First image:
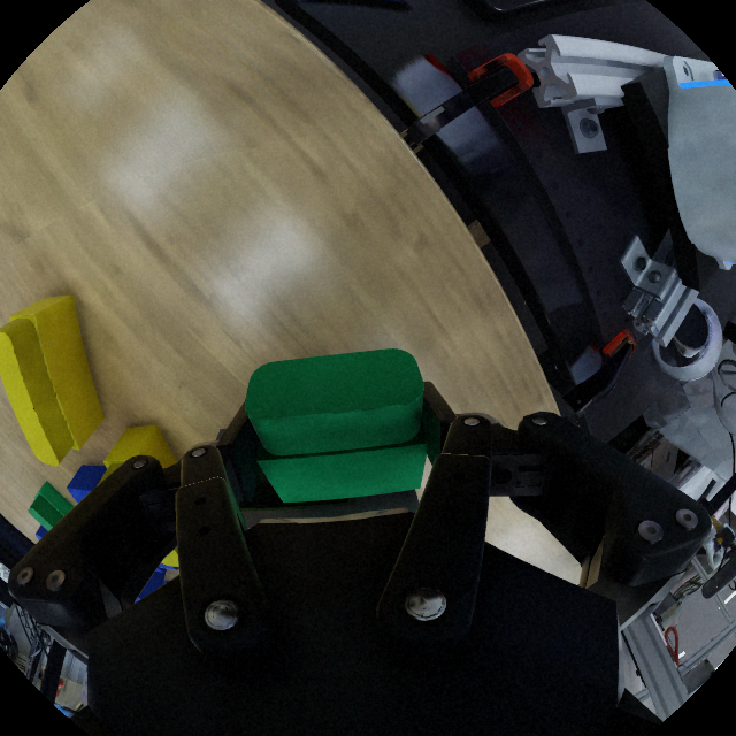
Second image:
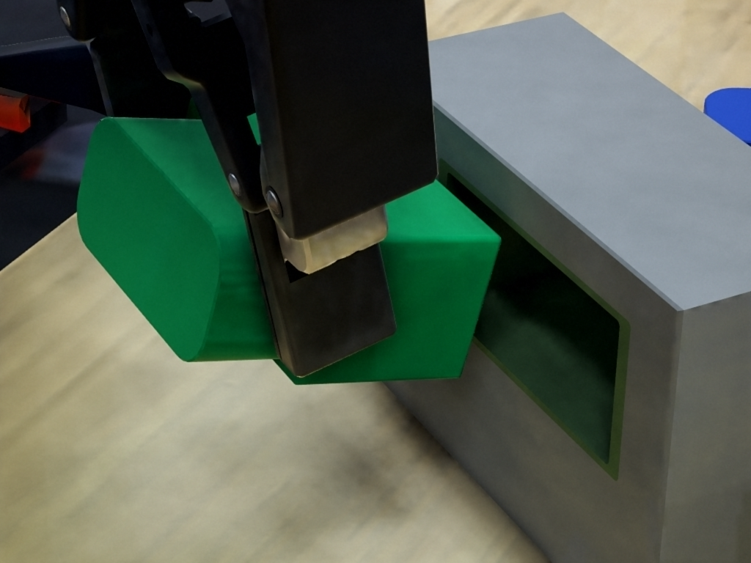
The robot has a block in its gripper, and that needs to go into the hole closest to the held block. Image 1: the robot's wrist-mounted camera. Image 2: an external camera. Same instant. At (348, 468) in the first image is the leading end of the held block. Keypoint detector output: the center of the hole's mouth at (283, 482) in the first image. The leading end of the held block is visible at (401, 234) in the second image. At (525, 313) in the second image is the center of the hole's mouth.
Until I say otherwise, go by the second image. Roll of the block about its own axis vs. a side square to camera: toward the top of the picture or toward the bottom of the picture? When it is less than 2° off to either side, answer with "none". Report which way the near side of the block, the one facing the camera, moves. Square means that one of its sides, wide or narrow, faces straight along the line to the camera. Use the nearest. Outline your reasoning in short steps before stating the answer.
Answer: Across its leading end, its midline runs from (382, 302) to (421, 165)
Square to the camera, that would run from (402, 311) to (401, 157)
So it's rolled about 28° toward the bottom of the picture
Answer: down
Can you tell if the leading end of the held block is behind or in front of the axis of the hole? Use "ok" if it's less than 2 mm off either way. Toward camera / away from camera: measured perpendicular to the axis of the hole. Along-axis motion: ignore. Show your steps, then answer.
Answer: The second image: leading end at (401, 234), hole at (525, 313)
The first image: leading end at (348, 468), hole at (283, 482)
Let g be the gap along the axis, d the offset away from the second image's camera, and s the offset downward in the second image
s ≈ -21.3 mm
In the second image it looks 19.8 mm out along the axis: 0.89 g + 0.46 d + 0.01 s = 19.8
In the first image it looks 31.1 mm across the axis (right is positive): 0.96 d - 0.28 s = 31.1
Solving: g = 9.0 mm, d = 26.2 mm
Answer: behind
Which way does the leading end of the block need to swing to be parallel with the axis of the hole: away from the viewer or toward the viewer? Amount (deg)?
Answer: 9° toward
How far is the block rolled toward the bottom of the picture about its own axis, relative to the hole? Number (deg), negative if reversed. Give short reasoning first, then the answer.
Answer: Across its leading end, its midline runs from (382, 302) to (421, 165)
Matched to the hole, that would run from (383, 302) to (420, 165)
So it's rolled about 1° toward the bottom of the picture
Answer: 1
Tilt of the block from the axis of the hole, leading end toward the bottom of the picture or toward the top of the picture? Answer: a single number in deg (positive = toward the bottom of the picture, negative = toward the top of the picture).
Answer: 11
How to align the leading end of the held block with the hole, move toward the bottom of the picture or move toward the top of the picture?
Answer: down
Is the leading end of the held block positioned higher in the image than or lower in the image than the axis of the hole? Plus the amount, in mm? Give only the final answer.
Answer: 21.3 mm higher
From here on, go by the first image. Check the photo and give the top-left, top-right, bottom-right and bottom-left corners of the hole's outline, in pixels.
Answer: (232, 464), (344, 456), (348, 502), (219, 508)
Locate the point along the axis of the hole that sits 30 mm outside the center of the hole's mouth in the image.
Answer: (269, 438)
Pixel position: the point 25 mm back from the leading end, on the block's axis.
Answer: (342, 438)
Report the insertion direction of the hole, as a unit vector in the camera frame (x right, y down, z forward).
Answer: [0.06, 0.88, 0.46]
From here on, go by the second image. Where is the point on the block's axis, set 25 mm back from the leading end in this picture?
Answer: (295, 235)
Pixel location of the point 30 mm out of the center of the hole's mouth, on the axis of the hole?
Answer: (388, 351)
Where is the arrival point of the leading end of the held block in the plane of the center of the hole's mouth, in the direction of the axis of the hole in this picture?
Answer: (440, 225)
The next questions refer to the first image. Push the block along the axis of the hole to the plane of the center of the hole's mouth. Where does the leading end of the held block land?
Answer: (350, 480)
